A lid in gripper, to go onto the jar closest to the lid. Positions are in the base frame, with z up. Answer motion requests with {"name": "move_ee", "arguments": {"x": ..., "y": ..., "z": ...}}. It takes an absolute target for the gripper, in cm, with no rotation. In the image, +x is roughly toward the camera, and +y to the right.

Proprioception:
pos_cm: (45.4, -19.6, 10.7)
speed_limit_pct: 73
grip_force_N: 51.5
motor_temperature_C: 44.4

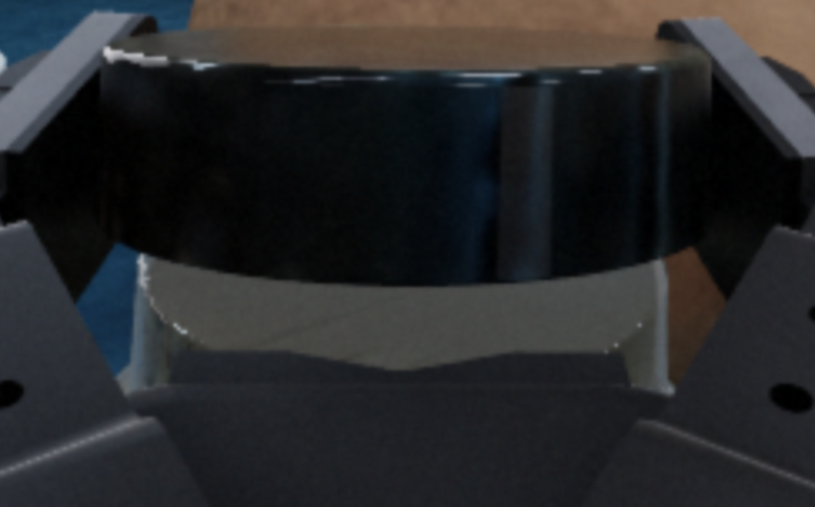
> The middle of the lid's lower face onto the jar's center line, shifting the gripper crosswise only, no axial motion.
{"name": "move_ee", "arguments": {"x": 45.1, "y": -19.6, "z": 10.7}}
